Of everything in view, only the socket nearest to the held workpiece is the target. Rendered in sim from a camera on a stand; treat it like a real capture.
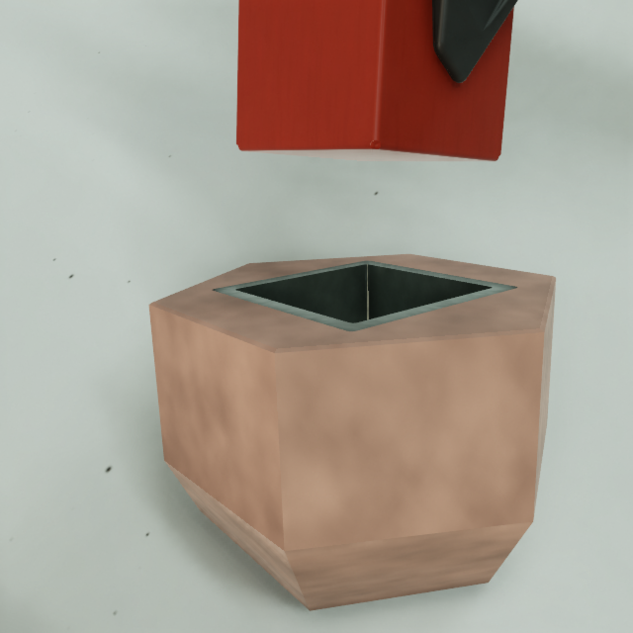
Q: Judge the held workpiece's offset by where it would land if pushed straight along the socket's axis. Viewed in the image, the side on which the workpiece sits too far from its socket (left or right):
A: Right
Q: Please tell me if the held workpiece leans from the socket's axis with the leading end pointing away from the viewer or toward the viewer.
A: Toward
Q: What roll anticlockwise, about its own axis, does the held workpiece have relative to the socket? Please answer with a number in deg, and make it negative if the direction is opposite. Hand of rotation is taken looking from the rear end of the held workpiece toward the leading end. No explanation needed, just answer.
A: 5
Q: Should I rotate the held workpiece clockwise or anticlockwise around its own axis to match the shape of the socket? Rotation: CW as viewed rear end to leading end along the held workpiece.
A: Clockwise
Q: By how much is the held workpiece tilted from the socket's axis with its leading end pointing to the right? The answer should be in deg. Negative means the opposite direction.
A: -4
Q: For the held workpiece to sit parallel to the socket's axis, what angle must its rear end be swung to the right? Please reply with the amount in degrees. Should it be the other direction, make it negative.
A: -4
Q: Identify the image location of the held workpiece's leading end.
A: (367, 156)
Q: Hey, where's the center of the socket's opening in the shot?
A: (361, 288)
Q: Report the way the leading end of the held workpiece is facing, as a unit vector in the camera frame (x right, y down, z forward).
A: [-0.04, 0.98, 0.19]
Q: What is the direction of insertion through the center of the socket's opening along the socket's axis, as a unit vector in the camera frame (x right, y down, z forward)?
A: [0.03, 0.97, 0.26]
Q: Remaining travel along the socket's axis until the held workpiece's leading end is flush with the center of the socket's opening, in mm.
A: 35 mm
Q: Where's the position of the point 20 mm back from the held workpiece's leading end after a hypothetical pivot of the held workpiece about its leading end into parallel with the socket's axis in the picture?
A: (366, 76)
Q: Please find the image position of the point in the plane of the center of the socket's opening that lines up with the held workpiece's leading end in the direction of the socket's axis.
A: (369, 287)
